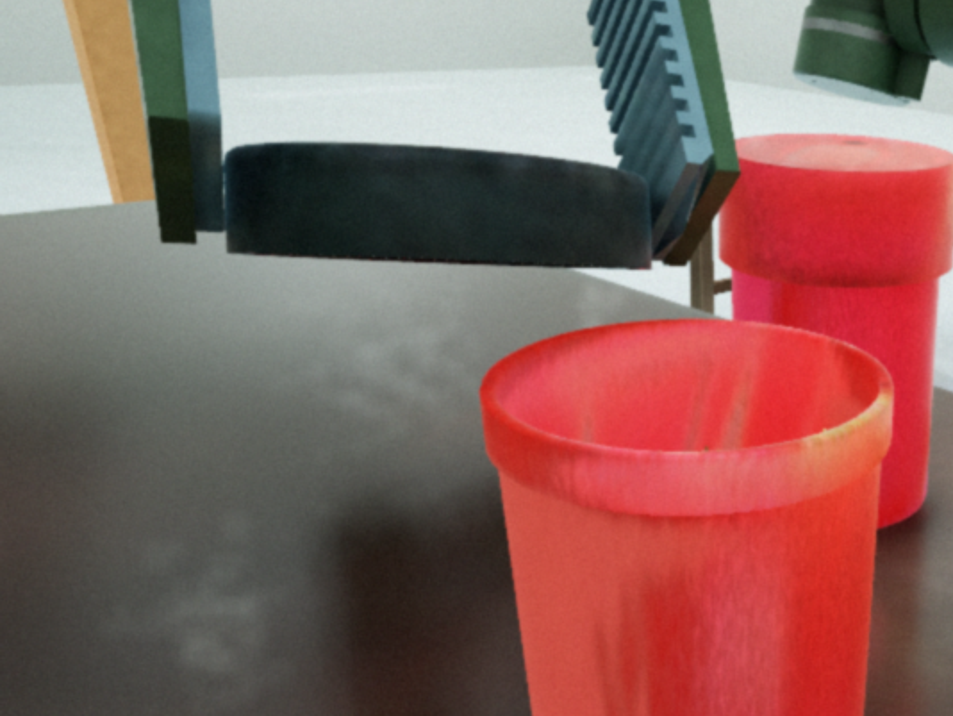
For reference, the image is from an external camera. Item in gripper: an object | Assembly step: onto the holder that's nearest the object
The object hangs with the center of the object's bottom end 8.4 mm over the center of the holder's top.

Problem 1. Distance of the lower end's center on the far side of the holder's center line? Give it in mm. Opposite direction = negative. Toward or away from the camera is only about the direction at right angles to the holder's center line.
26.1

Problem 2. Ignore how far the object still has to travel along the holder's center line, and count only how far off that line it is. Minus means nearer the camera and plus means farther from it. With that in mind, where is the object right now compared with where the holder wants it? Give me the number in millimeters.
+26.1 mm

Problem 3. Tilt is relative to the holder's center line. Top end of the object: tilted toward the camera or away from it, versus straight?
Away

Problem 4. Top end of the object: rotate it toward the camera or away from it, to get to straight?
Toward
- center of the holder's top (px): [693, 376]
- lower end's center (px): [453, 262]
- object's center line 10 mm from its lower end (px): [450, 185]
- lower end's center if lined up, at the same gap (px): [691, 311]
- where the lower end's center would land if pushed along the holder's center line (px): [460, 322]
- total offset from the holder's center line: 38.8 mm
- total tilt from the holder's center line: 15 degrees
